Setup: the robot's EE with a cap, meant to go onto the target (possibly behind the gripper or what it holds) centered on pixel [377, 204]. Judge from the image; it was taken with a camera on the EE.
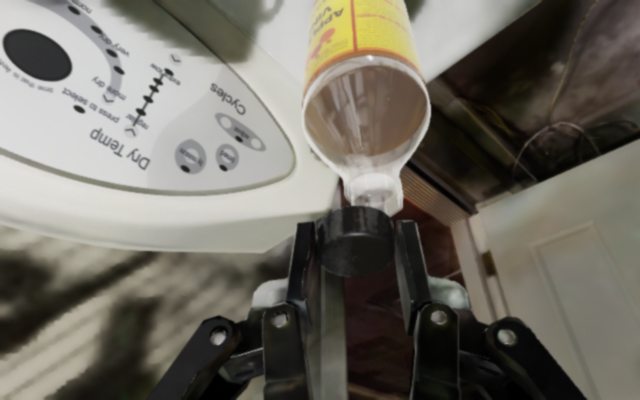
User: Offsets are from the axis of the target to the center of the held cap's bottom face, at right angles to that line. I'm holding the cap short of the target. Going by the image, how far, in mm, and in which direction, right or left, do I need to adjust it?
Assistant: 10.1 mm, right
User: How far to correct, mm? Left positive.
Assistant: -10.1 mm
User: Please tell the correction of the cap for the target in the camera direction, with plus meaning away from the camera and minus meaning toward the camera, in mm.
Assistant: +14.0 mm
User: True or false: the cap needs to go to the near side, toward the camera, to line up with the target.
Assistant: False
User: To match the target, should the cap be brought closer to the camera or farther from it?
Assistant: Farther
